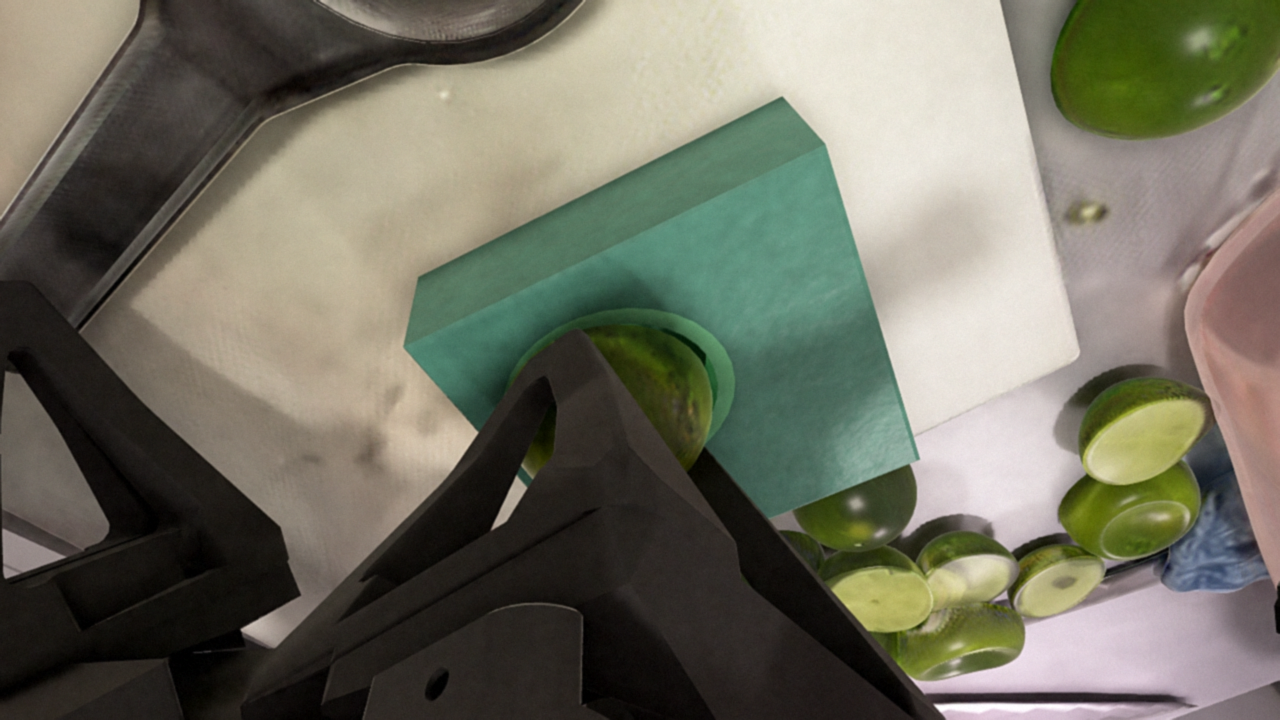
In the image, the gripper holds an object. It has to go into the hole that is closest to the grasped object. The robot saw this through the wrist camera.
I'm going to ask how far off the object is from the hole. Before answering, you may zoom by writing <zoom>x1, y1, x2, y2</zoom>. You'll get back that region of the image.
<zoom>440, 180, 860, 600</zoom>
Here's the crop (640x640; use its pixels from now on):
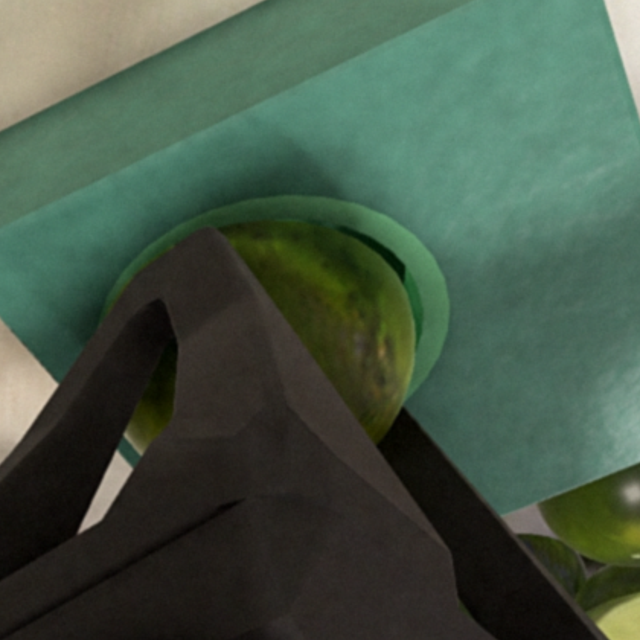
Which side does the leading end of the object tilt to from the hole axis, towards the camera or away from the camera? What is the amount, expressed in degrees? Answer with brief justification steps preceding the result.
If it were straight, the object would be seen about 42° from end-on
It's seen about 41° from end-on
Its tail end leans 42 - 41 = 1° towards the camera, so its leading end points away from the camera
Answer: 1 deg away
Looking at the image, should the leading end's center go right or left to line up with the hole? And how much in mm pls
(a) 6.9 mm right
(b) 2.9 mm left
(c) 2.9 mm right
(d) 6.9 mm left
c
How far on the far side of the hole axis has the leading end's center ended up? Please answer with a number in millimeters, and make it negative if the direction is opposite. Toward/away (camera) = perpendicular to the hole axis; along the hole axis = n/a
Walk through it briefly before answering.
Leading end at (257, 345), hole at (275, 339)
Gap along the axis ≈ 7.4 mm
Pushed straight in, it lands at (252, 313)
Its miss has a component of 29.3 px towards the camera
Scale that way ≈ 4.9 px/mm
Offset = 29.3 / 4.9 = 6.0 mm
Answer: -6.0
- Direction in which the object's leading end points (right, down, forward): [-0.13, -0.59, 0.79]
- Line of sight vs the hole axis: 42 deg
